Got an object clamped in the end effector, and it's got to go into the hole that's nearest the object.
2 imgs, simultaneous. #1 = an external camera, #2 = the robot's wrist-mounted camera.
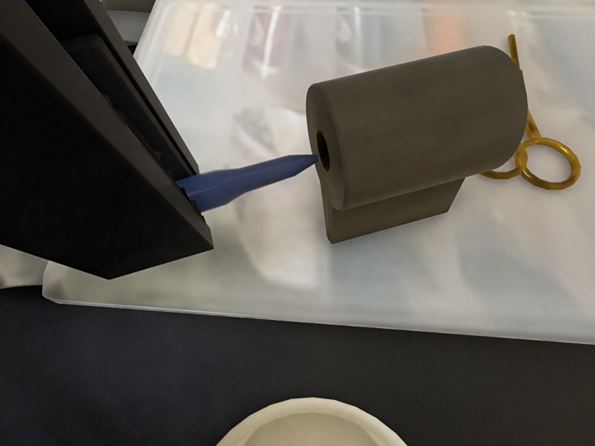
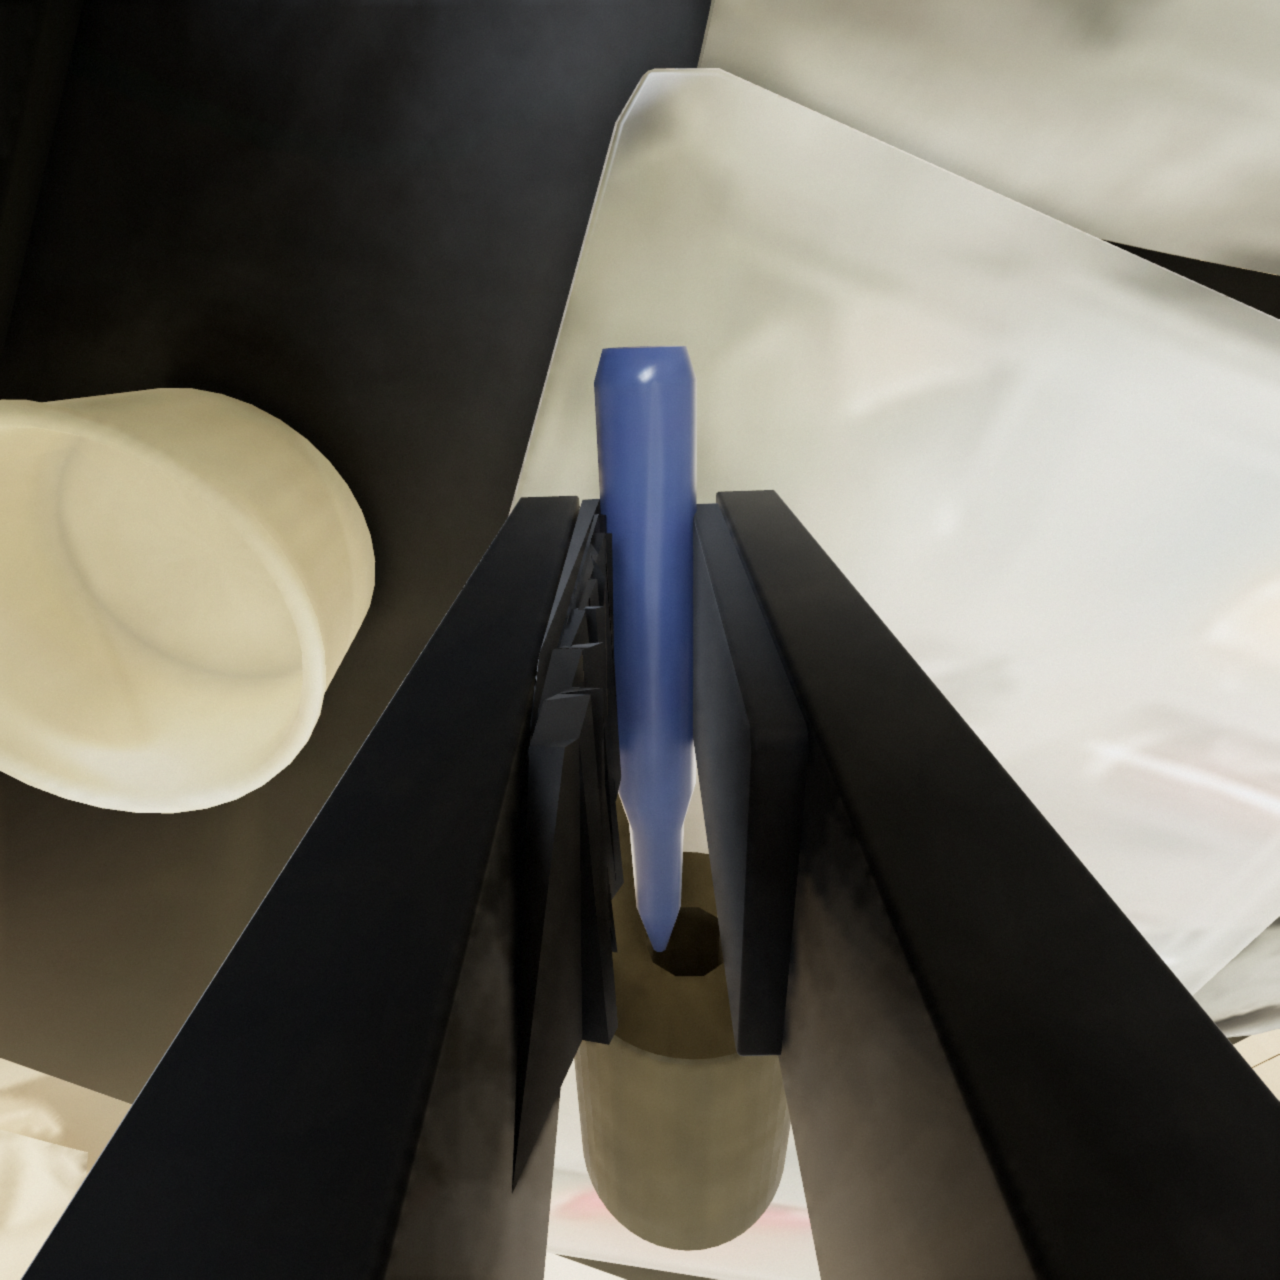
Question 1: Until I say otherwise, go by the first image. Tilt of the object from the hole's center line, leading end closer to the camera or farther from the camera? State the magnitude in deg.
closer, 2.9°
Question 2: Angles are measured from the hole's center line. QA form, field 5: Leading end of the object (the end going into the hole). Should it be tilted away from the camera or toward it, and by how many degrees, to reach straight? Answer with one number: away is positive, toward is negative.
2.9°
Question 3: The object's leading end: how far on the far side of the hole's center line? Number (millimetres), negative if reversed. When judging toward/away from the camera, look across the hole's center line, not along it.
-5
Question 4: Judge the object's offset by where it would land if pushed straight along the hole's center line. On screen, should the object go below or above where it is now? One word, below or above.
above
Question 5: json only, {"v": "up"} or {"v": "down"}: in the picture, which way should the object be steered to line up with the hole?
{"v": "up"}
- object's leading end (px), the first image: (317, 157)
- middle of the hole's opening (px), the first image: (323, 150)
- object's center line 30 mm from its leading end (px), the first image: (210, 190)
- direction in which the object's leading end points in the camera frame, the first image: [0.95, -0.30, 0.03]
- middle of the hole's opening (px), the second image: (687, 940)
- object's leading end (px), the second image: (659, 946)
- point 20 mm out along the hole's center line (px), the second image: (690, 836)
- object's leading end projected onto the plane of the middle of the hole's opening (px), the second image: (659, 961)
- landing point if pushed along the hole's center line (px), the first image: (328, 154)
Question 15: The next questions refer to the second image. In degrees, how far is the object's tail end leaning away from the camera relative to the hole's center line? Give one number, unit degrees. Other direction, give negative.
4.0
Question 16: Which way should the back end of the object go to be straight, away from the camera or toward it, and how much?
Toward the camera, 4.0 degrees.
